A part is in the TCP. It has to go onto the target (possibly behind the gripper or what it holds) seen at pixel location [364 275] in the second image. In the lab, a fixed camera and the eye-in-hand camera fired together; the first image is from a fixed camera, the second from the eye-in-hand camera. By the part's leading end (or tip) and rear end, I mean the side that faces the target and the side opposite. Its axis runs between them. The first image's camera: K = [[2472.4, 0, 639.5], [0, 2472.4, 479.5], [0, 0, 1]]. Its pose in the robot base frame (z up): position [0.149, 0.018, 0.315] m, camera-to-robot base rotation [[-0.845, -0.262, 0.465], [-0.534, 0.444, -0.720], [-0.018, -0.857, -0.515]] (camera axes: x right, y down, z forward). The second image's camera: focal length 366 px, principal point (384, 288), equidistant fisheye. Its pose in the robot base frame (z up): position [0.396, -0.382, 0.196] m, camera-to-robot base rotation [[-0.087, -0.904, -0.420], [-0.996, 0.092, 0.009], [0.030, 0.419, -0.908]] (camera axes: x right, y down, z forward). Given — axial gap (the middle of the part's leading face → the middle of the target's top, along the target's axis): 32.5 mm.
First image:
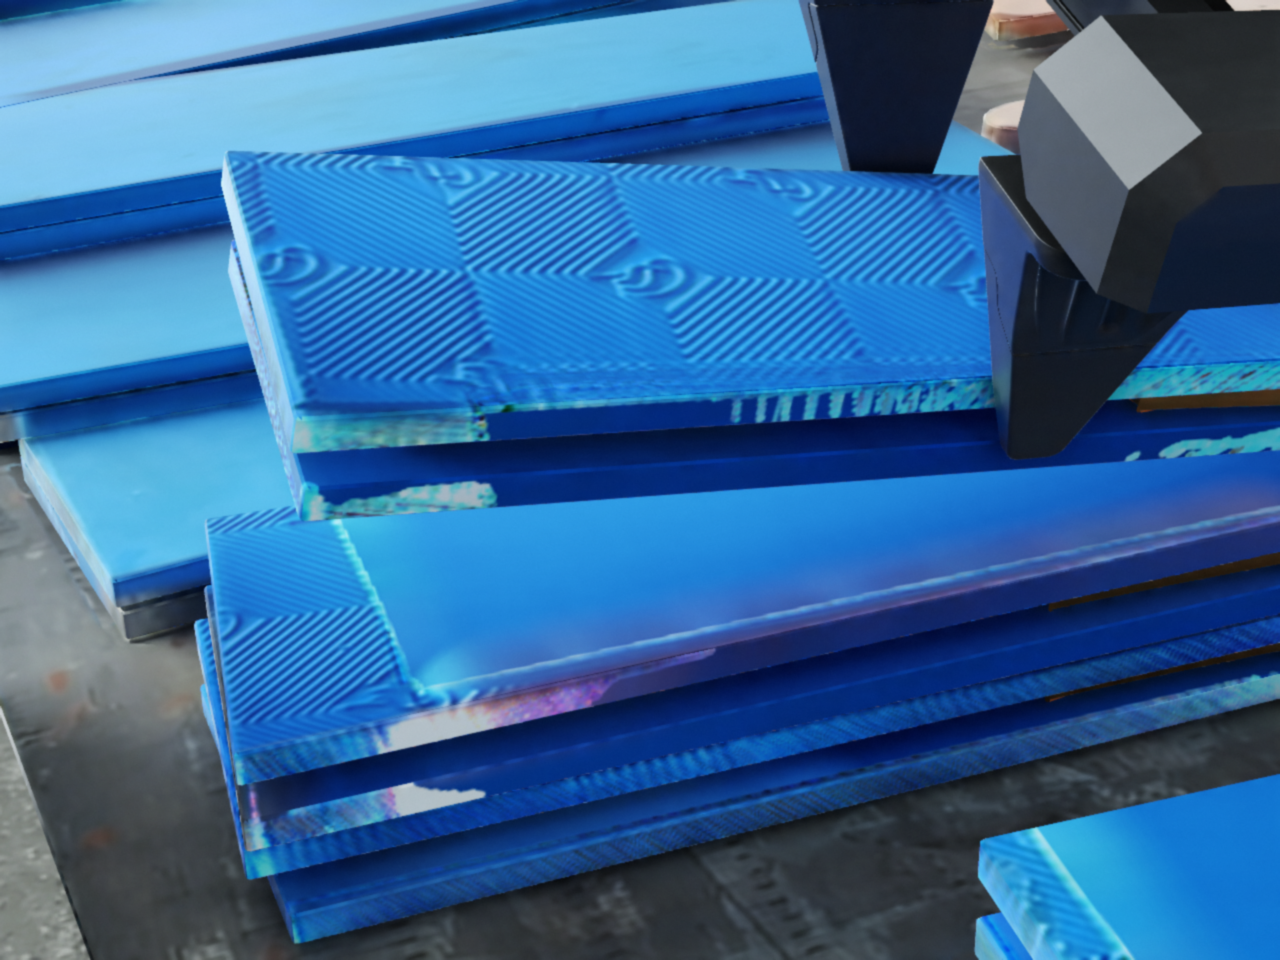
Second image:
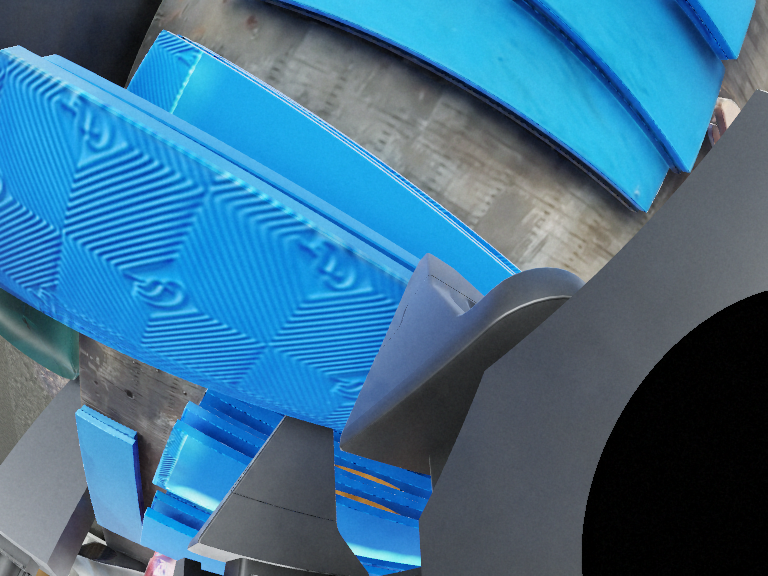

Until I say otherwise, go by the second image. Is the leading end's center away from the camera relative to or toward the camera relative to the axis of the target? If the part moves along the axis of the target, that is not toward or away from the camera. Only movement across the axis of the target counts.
away
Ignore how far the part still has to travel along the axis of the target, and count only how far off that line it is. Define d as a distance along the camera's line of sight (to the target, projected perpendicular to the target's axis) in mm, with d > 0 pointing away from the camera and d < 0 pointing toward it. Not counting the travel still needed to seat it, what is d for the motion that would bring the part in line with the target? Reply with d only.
-11.8
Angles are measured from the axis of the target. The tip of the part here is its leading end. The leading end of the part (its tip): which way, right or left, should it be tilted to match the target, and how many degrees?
Right, 3°
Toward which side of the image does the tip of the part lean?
Left
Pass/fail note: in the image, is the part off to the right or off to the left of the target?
Off to the right
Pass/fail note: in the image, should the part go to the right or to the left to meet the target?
To the left
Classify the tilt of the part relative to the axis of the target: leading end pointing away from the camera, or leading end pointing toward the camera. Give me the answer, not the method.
toward
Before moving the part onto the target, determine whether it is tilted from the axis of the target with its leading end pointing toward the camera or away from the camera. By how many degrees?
toward, 13°
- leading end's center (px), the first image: (986, 378)
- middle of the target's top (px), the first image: (913, 512)
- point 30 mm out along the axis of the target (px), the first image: (919, 384)
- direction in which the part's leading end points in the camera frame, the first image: [-0.19, 0.79, 0.59]
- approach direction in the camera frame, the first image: [0.02, 0.86, 0.52]
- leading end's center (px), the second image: (378, 339)
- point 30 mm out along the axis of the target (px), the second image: (362, 307)
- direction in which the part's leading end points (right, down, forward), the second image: [-0.08, -0.61, 0.79]
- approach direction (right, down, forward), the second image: [-0.03, -0.42, 0.91]
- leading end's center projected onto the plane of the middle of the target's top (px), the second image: (377, 300)
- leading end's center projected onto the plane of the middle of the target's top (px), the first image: (977, 518)
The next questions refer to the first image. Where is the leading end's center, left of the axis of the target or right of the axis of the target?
right
